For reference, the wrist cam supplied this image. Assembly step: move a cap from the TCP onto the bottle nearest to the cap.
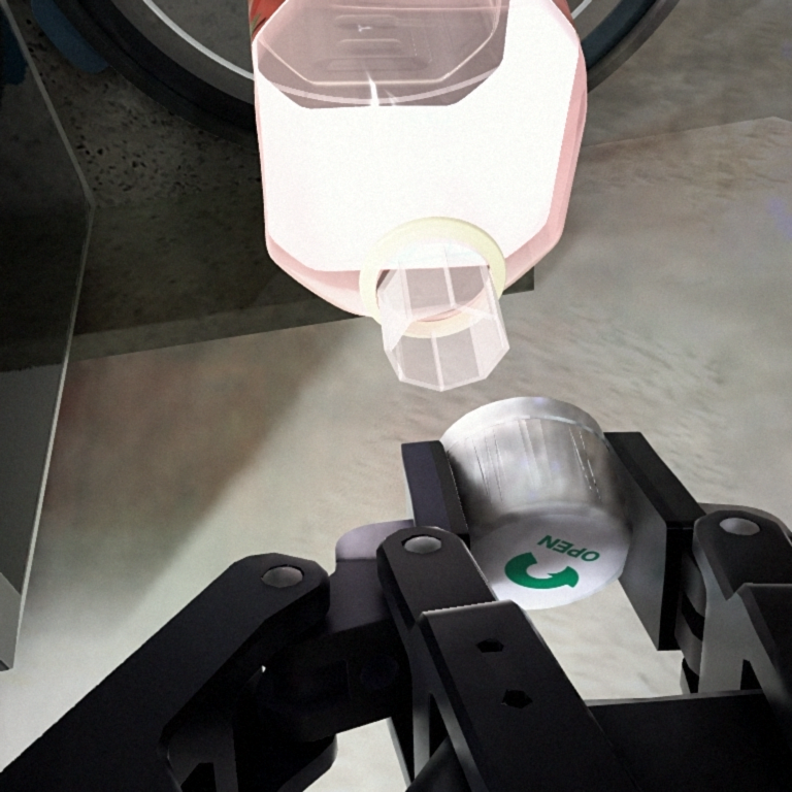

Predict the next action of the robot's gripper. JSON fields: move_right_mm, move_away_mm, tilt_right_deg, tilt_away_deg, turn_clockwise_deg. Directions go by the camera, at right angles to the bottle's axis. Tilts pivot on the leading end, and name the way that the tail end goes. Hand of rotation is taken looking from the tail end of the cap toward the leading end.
{"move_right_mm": -8.8, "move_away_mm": 1.0, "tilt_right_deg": 1, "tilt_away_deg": 3, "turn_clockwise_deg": 0}
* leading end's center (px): [517, 455]
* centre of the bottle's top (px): [447, 349]
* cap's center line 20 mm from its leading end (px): [536, 547]
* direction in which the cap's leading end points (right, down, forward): [-0.07, -0.71, 0.70]

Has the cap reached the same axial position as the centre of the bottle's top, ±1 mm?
no
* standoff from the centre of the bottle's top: 30 mm
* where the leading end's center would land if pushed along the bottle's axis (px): [490, 337]
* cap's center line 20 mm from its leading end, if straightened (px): [538, 551]
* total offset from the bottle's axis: 9 mm
